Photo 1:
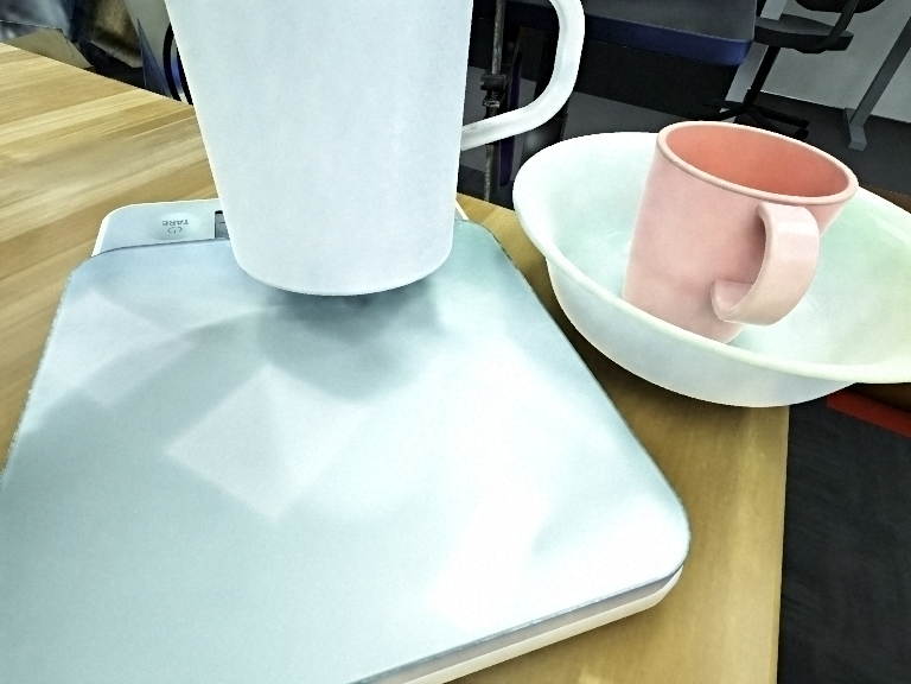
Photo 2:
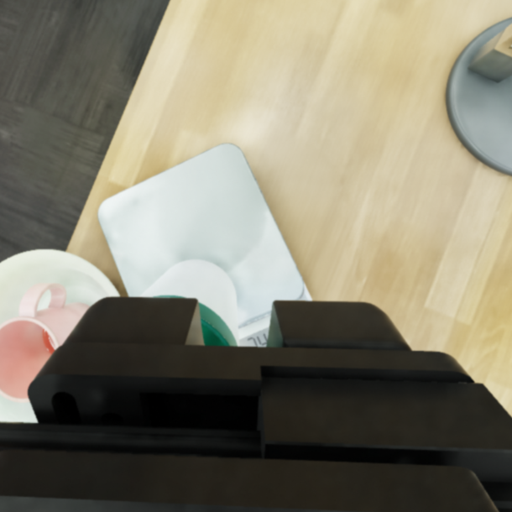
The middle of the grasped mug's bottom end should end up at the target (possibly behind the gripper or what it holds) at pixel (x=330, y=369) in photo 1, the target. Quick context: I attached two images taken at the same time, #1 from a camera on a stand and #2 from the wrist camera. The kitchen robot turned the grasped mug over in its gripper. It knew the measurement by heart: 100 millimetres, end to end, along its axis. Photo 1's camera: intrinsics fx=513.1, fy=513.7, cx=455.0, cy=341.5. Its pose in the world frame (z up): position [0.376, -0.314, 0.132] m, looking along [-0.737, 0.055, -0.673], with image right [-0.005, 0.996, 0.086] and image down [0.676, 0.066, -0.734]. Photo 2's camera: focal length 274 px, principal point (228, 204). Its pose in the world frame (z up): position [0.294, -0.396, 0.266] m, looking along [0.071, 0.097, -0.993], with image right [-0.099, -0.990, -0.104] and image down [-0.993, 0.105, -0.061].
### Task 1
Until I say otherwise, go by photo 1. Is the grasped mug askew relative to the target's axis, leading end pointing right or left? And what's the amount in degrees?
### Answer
Right, 1°
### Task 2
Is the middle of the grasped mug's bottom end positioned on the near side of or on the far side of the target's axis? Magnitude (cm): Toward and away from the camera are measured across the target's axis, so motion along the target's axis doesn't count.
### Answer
Far side, 3.79 cm
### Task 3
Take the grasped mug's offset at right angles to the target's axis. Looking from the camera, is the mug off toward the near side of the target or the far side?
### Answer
Far side
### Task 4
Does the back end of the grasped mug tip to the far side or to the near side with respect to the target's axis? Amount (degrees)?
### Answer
Far side, 8°
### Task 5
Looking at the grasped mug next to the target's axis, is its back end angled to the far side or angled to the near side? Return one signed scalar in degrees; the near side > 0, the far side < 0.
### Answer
-8
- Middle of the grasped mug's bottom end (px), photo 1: (347, 246)
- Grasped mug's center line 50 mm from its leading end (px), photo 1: (331, 66)
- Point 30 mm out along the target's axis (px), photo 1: (320, 281)
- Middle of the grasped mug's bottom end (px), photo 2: (196, 298)
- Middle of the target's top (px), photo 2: (195, 248)
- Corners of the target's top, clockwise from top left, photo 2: (91, 205), (235, 135), (311, 297), (155, 364)
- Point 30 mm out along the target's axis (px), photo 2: (187, 252)
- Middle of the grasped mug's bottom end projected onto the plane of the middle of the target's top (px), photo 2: (200, 293)
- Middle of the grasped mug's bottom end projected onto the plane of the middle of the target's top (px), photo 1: (349, 286)
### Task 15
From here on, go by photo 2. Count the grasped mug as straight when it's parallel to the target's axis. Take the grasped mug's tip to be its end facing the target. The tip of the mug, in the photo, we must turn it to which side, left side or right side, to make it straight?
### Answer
right
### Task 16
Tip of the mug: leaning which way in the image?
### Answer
Left
